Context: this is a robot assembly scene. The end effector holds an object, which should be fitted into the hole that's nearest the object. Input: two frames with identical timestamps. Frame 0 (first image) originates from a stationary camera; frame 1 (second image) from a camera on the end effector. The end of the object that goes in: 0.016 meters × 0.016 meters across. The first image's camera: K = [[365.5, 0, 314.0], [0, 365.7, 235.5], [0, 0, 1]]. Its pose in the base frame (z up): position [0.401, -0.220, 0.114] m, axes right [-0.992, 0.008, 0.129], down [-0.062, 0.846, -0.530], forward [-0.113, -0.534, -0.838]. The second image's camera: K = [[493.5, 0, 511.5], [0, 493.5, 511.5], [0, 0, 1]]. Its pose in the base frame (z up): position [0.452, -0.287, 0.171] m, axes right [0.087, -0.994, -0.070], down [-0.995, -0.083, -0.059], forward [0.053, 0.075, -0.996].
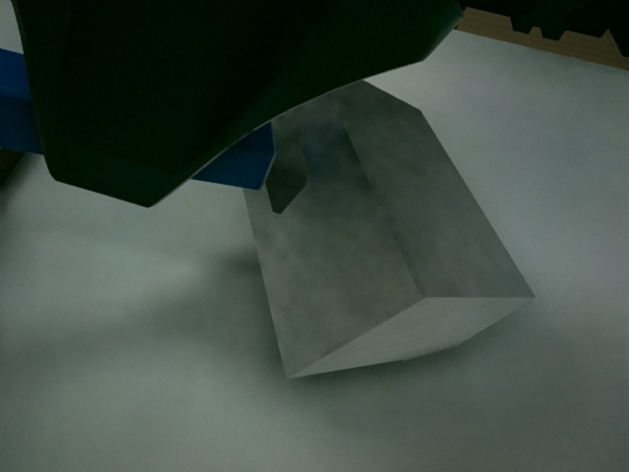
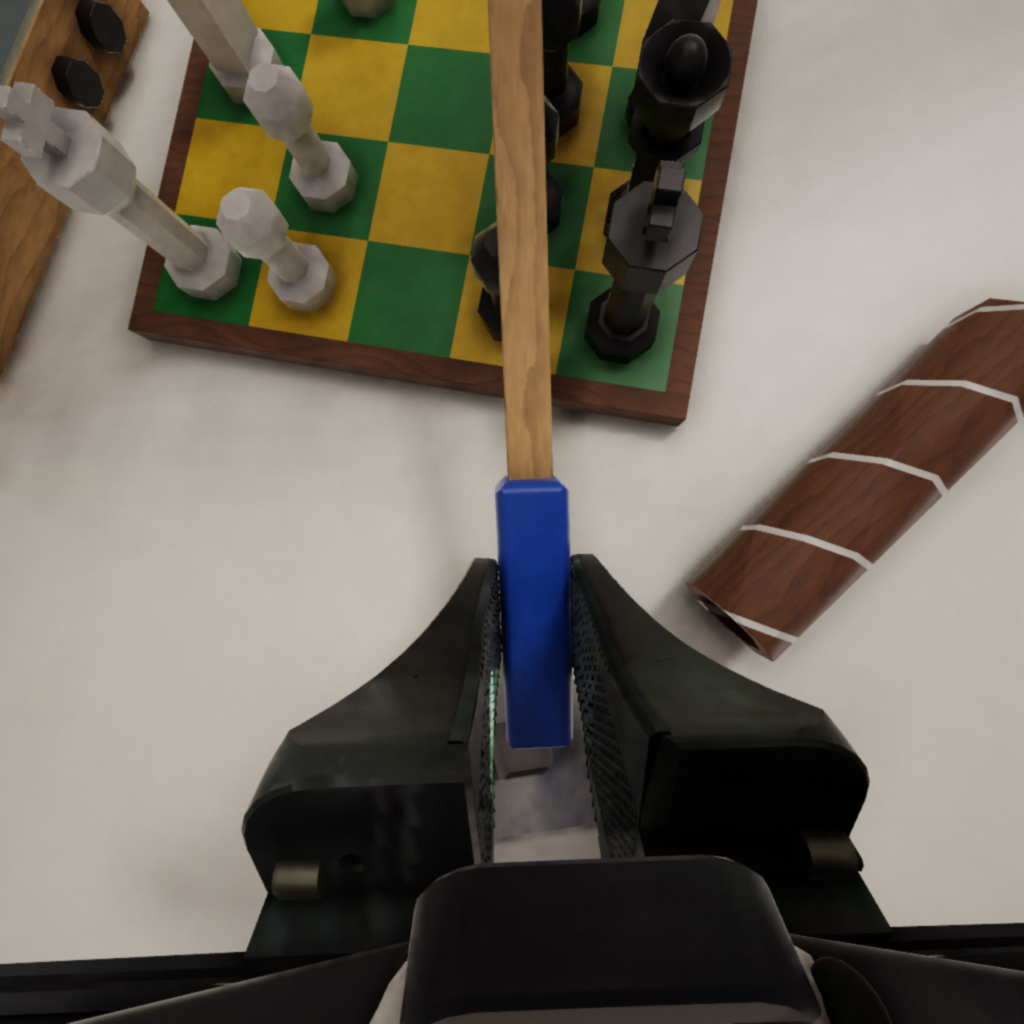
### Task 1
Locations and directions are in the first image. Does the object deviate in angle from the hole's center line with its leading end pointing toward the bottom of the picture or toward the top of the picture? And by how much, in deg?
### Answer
Up, 4°
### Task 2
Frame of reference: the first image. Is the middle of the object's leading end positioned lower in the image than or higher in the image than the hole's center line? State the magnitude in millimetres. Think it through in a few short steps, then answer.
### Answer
Leading end at (268, 154), hole at (284, 174)
Gap along the axis ≈ 3.3 mm
Pushed straight in, it lands at (279, 157)
Its miss has a component of 14.6 px toward the top of the picture
Scale that way ≈ 3.84 px/mm
Offset = 14.6 / 3.84 = 3.8 mm
Final answer: Higher, 3.8 mm
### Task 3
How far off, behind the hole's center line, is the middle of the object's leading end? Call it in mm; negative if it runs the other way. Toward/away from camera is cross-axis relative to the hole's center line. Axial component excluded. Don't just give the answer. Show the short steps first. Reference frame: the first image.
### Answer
The first image: leading end at (268, 154), hole at (284, 174)
The second image: leading end at (538, 733), hole at (517, 746)
Let g be the gap along the axis, d the offset away from the first image's camera, and s the offset downward in the first image
s ≈ -3.8 mm
In the first image it looks 5.2 mm out along the axis: 0.85 g + 0.53 d + 0.01 s = 5.2
In the second image it looks 5.8 mm across the axis (right is positive): 0.87 d - 0.49 s = 5.8
Solving: g = 3.3 mm, d = 4.5 mm
Final answer: 4.5
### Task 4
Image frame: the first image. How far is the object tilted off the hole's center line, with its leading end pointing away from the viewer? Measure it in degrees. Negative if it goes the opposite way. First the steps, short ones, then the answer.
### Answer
If it were straight, the object would be seen about 61° from end-on
It's seen about 76° from end-on
Its tail end leans 76 - 61 = 15° away from the viewer, so its leading end points toward the viewer
Final answer: -15
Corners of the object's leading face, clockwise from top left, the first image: (274, 116), (279, 152), (263, 192), (259, 156)
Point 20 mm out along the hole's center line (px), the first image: (211, 155)
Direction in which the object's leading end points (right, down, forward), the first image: [0.91, 0.11, 0.39]
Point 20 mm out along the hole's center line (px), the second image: (502, 688)
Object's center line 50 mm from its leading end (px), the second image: (532, 542)
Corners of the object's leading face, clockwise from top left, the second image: (510, 717), (562, 715), (570, 751), (511, 754)
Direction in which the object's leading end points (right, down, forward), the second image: [0.04, 0.98, 0.21]
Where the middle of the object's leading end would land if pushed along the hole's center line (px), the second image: (540, 742)
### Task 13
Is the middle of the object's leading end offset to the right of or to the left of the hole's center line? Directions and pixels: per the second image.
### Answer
Right
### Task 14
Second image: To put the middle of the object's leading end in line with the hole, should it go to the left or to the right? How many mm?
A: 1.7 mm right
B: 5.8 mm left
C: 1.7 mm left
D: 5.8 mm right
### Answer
B
